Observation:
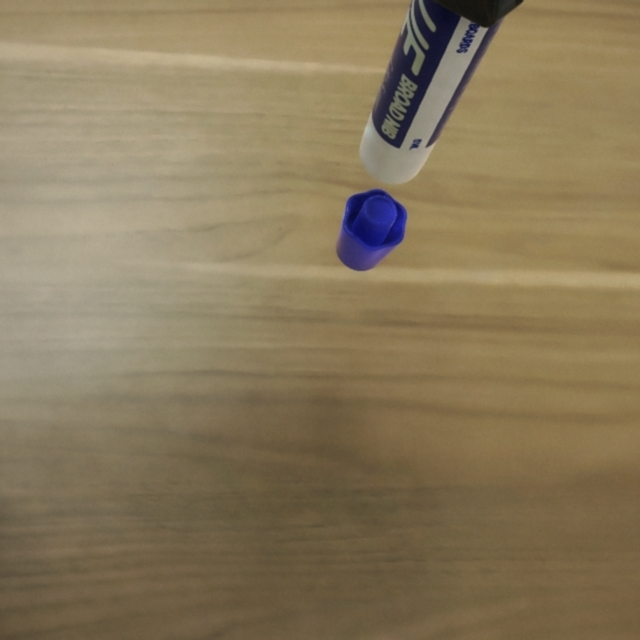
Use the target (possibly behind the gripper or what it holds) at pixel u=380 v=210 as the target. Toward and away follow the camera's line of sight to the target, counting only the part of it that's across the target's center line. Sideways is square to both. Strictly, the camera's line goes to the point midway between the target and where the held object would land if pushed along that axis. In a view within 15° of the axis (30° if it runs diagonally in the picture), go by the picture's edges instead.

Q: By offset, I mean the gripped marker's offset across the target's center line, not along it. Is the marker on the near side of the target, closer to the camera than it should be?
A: No
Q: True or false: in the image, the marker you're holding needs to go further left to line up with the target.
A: False
